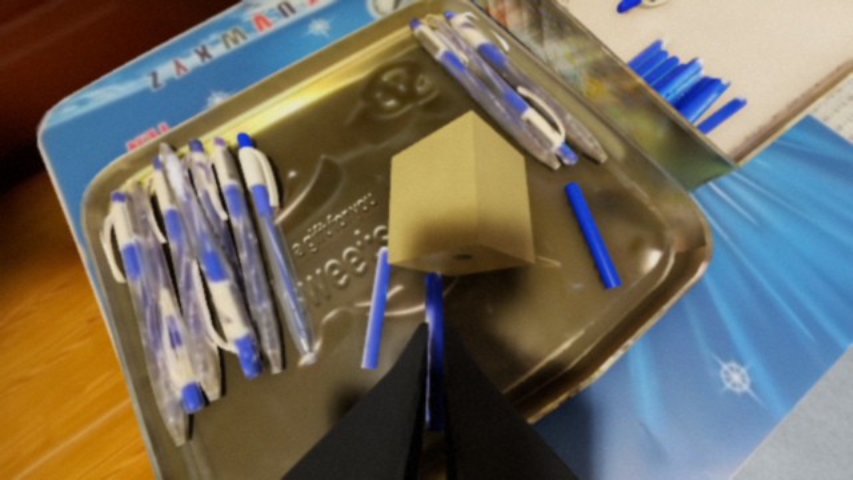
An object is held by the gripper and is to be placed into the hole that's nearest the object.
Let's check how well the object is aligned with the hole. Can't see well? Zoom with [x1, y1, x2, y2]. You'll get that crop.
[390, 240, 530, 380]
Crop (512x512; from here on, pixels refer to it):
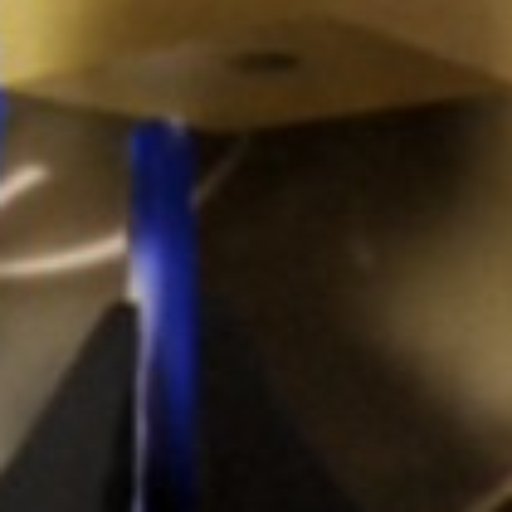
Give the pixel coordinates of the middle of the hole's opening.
(261, 62)
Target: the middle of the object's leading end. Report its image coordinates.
(158, 117)
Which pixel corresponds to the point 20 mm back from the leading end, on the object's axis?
(159, 308)
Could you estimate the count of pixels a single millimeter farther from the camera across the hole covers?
2.4
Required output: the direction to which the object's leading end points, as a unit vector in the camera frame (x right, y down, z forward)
[0.00, -0.99, 0.14]
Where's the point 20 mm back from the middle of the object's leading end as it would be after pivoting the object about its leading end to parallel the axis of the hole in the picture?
(159, 310)
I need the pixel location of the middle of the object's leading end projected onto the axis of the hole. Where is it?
(262, 101)
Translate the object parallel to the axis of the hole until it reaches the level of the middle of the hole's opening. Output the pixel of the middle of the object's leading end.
(158, 81)
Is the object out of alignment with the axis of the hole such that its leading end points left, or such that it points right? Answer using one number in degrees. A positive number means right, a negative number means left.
0
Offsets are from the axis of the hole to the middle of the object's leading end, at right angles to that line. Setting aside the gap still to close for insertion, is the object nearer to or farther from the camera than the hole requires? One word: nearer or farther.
farther
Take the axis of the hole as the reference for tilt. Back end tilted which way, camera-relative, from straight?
Away from the camera.
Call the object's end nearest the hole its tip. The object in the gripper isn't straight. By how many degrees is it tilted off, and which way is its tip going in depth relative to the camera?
9°, tip toward the camera
